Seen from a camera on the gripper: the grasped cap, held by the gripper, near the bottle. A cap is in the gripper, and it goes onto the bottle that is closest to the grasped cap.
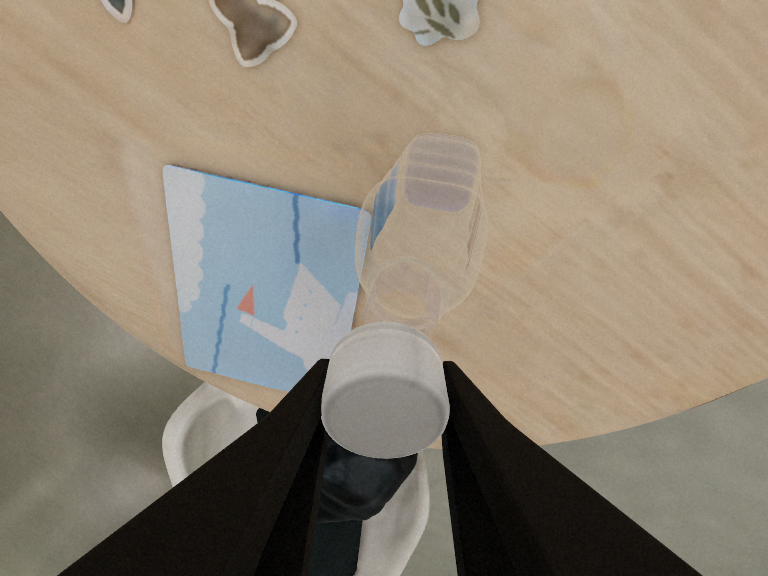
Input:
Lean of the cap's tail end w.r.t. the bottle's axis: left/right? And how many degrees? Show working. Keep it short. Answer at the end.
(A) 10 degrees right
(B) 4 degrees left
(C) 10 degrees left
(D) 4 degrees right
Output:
Leading end at x=385, y=361
20 mm back along its center line: x=384, y=416
If it were straight, that would be at x=370, y=414
The difference has a component of 13.5 px right
At about 4.02 px/mm, that's 13.5 / 4.02 = 3.4 mm
Its tail end leans asin(3.4 / 20) = 10° that way, so its leading end points left
Answer: A

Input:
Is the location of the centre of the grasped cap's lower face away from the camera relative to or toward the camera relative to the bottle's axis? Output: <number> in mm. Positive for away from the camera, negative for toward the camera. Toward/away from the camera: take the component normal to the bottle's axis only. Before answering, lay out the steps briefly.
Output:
Leading end at x=385, y=361, bottle at x=398, y=319
Gap along the axis ≈ 24.9 mm
Pushed straight on, it lands at x=399, y=314
Its miss has a component of 4.7 px toward the camera
Scale that way ≈ 2.33 px/mm
Offset = 4.7 / 2.33 = 2.0 mm
Answer: -2.0

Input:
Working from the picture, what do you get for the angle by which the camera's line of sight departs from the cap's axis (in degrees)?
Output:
42 degrees

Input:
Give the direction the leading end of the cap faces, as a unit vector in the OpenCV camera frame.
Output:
[0.02, -0.51, 0.86]

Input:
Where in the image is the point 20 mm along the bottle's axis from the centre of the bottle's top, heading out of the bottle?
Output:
x=388, y=356

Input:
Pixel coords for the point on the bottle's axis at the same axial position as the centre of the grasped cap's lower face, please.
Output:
x=385, y=367

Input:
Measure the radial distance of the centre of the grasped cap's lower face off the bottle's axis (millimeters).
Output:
2.1 mm

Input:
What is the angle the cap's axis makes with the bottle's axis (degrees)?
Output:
10 degrees
